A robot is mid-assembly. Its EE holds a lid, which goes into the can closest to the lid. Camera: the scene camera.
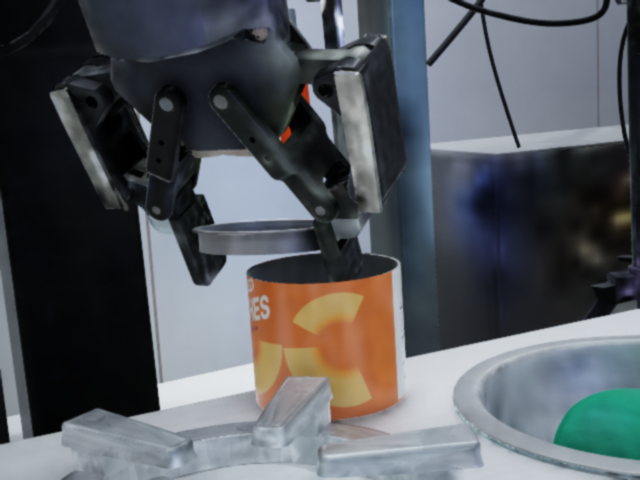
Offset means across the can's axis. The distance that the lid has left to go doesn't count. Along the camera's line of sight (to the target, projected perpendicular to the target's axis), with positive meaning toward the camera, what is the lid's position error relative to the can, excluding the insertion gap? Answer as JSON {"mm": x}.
{"mm": -19}
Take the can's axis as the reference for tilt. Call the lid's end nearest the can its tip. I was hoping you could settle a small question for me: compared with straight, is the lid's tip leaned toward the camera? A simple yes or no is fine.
Yes
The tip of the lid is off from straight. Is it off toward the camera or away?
toward
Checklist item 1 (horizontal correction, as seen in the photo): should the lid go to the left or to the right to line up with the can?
Right
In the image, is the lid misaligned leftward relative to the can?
Yes
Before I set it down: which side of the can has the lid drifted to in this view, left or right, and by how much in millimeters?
Left, 22 millimeters
